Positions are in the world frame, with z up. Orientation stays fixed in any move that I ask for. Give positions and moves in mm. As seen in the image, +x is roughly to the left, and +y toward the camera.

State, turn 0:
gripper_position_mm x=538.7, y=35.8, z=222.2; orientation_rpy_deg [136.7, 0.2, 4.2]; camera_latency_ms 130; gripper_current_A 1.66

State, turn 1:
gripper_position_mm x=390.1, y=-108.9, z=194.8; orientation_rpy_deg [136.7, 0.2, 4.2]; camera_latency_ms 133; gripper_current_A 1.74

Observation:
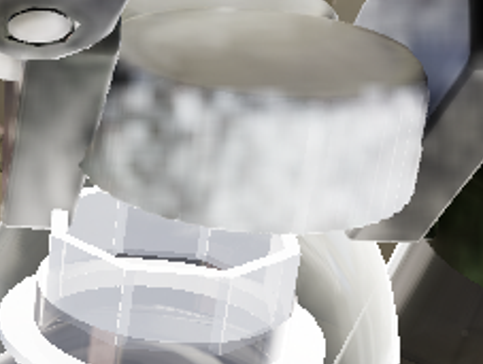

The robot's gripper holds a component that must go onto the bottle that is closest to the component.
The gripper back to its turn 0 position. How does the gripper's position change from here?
x=148.6, y=144.7, z=27.4
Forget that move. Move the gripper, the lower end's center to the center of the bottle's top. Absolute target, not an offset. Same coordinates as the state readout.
x=395.2, y=-112.3, z=187.9
